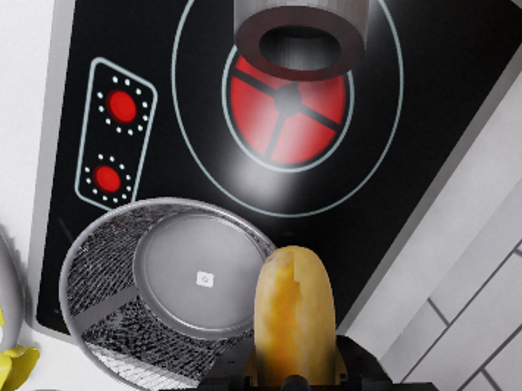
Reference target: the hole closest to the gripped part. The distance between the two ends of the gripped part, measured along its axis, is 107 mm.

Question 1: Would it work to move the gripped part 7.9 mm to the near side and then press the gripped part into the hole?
Not yet. Swing the gripped part's tail end 4.5 degrees left, pivoting on its leading end. Then make that move, and slide it straight in.
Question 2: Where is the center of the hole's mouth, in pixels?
[300, 50]
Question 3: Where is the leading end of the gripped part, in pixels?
[292, 245]
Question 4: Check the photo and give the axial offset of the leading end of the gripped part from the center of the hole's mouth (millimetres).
68.4 mm
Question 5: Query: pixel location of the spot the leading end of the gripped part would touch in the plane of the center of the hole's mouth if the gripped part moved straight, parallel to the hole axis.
[300, 62]
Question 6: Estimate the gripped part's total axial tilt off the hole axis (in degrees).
4.5 degrees
